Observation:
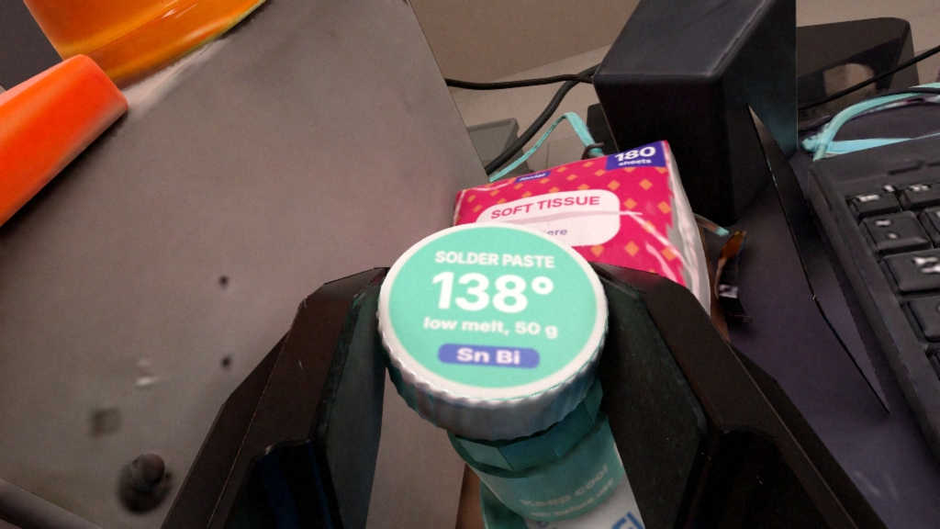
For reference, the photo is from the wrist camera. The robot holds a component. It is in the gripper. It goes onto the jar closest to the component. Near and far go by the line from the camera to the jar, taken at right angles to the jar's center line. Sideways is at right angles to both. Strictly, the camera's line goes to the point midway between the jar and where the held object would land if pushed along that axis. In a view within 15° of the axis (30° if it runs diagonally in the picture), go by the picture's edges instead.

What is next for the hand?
Swing the component's top 18 degrees left and 13 degrees to the far side, pivoting on its lower end. Then slide it straight on.
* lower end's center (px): [490, 340]
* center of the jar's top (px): [508, 367]
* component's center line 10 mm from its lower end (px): [492, 305]
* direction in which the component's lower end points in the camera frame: [0.01, 0.69, 0.73]
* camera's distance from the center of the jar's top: 10.2 cm
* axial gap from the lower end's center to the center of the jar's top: 8 mm
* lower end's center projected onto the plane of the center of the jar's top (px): [506, 367]
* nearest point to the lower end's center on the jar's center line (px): [493, 339]
